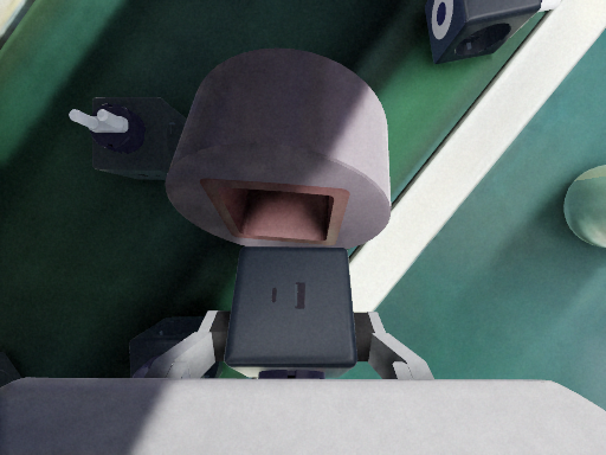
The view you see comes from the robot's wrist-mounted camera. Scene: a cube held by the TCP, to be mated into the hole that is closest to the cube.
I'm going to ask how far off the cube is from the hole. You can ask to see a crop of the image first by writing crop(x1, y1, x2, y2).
crop(160, 150, 430, 420)
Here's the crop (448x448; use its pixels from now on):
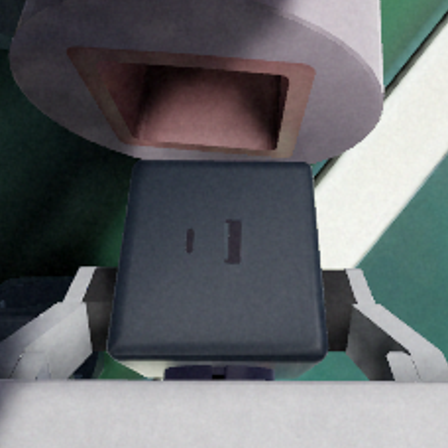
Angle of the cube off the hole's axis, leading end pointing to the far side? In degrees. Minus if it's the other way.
8
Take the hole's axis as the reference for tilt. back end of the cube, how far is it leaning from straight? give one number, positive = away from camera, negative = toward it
-8°
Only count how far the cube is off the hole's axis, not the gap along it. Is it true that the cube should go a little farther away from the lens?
No
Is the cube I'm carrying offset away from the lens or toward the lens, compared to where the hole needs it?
It's offset away from the lens.
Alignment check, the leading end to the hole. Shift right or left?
Left
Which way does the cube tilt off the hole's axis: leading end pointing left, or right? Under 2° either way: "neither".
Left
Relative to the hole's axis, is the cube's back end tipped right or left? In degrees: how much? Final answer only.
4° right
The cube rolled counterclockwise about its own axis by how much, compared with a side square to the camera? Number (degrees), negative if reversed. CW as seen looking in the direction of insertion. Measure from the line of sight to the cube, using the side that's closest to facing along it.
2
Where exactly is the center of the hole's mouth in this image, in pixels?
(198, 112)
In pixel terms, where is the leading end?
(224, 192)
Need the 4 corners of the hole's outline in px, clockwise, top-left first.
(91, 59), (290, 74), (276, 151), (133, 139)
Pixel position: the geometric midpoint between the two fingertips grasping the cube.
(221, 281)
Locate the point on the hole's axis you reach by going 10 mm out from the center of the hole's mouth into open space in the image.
(194, 139)
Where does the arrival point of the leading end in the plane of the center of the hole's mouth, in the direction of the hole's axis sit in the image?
(229, 139)
